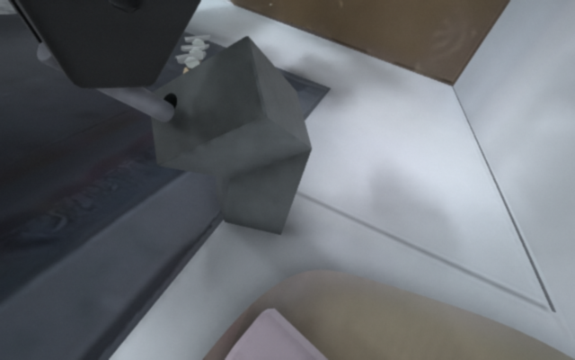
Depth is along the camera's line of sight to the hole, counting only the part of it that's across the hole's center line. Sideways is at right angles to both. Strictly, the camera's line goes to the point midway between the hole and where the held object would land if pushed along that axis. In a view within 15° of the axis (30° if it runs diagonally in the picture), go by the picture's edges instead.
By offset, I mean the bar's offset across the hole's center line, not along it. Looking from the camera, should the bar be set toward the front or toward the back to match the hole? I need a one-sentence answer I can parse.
It should be set toward the back.
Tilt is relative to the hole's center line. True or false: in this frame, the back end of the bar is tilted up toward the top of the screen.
True
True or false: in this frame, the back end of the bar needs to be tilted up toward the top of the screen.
False
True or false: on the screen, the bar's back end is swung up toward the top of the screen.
True
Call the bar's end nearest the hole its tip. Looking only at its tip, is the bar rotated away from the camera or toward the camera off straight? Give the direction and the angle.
Away from the camera, 4°
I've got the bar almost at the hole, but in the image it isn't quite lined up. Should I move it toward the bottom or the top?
top
